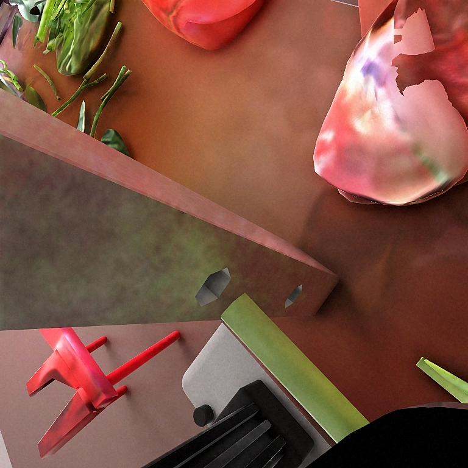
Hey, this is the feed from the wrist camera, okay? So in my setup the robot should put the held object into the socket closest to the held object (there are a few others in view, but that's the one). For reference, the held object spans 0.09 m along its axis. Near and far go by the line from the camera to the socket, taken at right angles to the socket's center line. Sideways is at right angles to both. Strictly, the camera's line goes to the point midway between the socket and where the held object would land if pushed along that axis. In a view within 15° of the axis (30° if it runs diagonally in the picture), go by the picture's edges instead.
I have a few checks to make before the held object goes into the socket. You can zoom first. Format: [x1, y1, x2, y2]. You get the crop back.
[100, 230, 330, 460]
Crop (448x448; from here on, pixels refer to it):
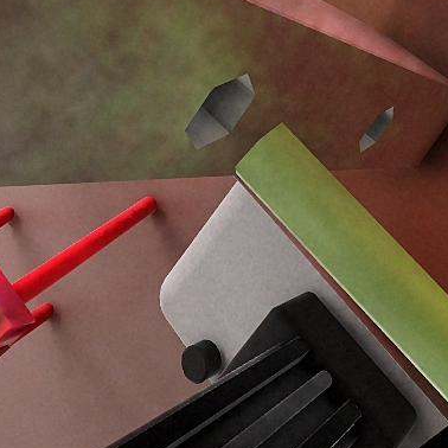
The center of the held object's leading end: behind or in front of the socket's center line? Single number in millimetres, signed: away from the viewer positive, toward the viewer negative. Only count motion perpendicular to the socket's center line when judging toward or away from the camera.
0
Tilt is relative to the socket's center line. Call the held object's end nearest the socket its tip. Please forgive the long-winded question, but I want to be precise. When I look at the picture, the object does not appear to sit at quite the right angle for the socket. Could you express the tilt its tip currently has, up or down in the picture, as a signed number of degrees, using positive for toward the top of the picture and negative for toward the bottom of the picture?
+5°
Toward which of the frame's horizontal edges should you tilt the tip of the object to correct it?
Toward the bottom edge
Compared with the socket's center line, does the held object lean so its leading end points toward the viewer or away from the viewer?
Toward
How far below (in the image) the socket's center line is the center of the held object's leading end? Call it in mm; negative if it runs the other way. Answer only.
0
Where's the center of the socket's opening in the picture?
(221, 112)
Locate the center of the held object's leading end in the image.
(258, 147)
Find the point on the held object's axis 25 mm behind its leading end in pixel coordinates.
(428, 336)
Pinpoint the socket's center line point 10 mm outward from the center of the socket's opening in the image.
(282, 169)
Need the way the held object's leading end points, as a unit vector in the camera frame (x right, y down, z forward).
[-0.67, -0.68, 0.29]
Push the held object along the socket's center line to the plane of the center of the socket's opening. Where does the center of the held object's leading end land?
(222, 113)
